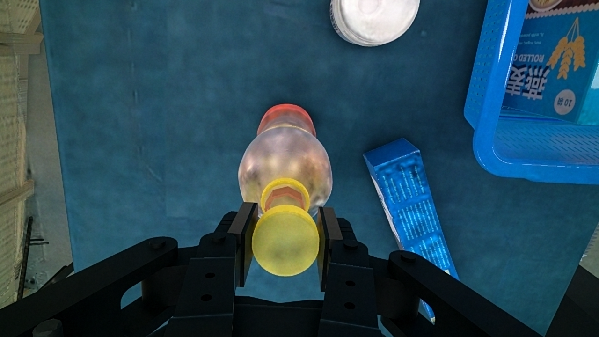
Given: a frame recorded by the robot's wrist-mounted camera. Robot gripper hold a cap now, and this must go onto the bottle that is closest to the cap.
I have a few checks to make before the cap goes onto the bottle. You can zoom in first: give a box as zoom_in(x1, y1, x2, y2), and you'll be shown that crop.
zoom_in(210, 160, 350, 300)
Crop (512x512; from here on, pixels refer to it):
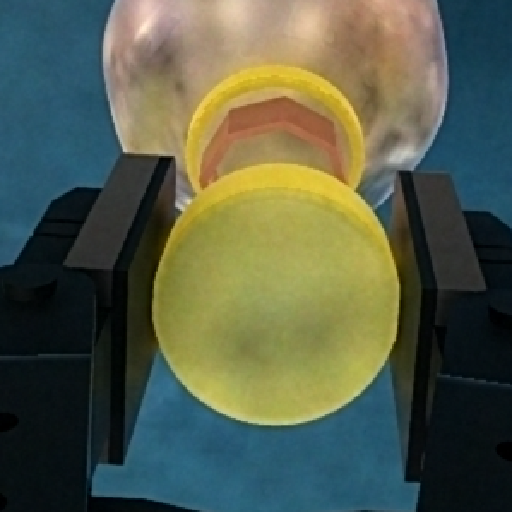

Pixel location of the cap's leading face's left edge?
(163, 271)

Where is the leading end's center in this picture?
(278, 273)

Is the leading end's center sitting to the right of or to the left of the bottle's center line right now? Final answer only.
right

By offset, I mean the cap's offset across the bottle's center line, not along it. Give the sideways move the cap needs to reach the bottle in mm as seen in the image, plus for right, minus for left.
-1 mm

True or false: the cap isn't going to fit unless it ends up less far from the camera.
False

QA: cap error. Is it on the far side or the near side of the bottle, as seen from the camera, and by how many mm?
Near side, 7 mm

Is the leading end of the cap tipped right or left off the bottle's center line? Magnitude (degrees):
0°

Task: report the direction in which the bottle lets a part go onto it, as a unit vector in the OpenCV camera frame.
[-0.03, -0.34, 0.94]

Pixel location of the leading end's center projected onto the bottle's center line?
(271, 320)

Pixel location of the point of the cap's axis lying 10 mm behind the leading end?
(277, 299)

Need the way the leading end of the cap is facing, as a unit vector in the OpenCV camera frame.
[-0.03, -0.11, 0.99]

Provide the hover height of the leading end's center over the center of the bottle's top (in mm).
37 mm

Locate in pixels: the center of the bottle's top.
(274, 189)

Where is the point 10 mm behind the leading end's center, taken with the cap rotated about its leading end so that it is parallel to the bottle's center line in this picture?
(277, 316)

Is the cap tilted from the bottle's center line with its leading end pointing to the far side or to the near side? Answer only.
far side

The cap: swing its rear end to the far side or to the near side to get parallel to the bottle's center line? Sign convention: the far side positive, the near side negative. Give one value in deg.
13

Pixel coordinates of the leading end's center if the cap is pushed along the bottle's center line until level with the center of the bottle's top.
(279, 148)
